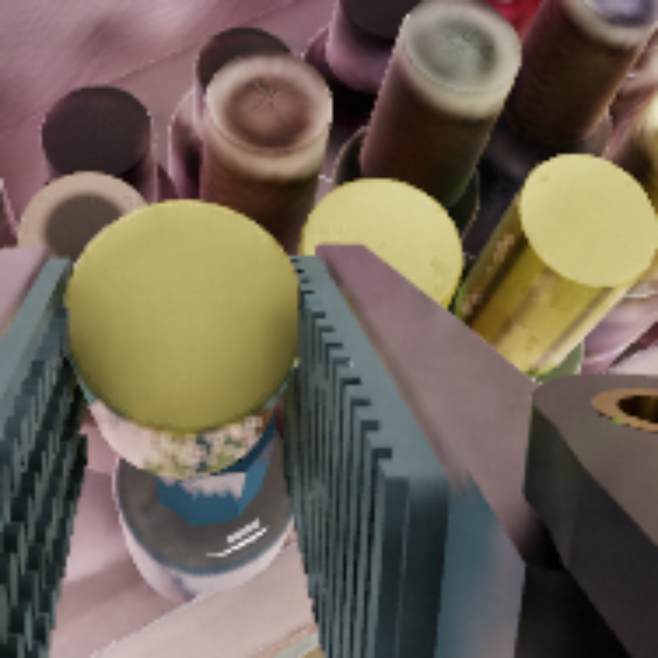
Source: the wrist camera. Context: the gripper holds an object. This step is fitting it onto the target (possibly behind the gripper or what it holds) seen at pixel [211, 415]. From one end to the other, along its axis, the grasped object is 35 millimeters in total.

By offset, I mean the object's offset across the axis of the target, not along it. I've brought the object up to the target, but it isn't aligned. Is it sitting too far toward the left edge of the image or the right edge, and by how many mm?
The left edge, 4 mm
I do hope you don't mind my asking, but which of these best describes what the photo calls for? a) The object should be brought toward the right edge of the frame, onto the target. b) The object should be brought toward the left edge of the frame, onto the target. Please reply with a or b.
a
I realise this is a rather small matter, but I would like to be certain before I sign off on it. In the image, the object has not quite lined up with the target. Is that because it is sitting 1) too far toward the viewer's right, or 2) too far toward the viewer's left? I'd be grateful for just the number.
2
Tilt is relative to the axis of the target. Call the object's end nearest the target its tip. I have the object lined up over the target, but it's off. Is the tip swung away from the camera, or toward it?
Away from the camera.
